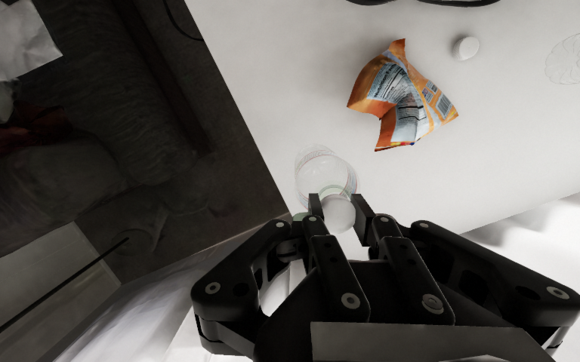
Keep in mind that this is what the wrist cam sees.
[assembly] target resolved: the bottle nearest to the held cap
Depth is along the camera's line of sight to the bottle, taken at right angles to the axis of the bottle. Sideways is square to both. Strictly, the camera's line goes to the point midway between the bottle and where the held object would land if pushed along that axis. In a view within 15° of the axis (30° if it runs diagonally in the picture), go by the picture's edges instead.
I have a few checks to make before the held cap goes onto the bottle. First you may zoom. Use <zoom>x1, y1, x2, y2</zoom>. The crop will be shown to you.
<zoom>280, 180, 380, 280</zoom>
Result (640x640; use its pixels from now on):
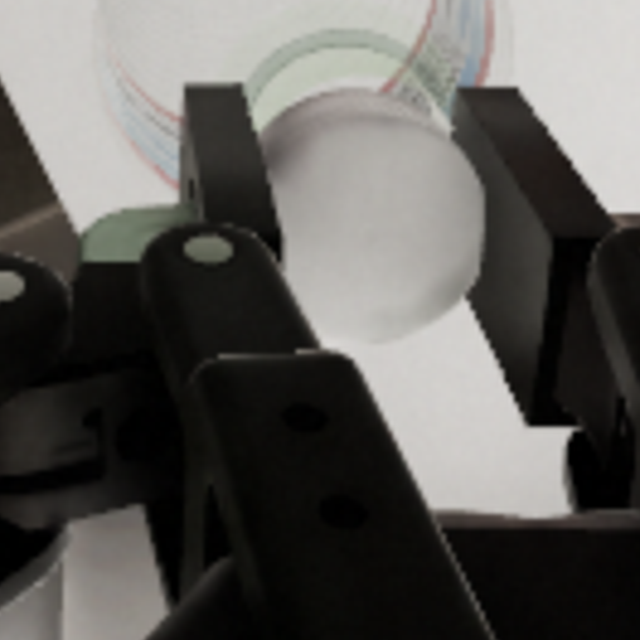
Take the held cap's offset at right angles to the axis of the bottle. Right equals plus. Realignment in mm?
2.3 mm
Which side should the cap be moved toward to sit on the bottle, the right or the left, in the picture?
right
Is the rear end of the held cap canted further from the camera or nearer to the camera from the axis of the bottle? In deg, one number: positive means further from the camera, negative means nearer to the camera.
-4
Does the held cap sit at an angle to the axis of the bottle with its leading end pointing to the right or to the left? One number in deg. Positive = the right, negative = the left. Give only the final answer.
-3
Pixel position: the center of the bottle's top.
(342, 138)
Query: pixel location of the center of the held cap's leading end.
(349, 202)
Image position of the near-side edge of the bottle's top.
(299, 40)
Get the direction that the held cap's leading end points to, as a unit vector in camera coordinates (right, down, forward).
[0.01, -0.18, 0.98]
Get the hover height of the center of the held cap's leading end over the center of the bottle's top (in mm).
14.0 mm
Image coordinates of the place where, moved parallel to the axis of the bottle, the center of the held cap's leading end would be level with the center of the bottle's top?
(330, 157)
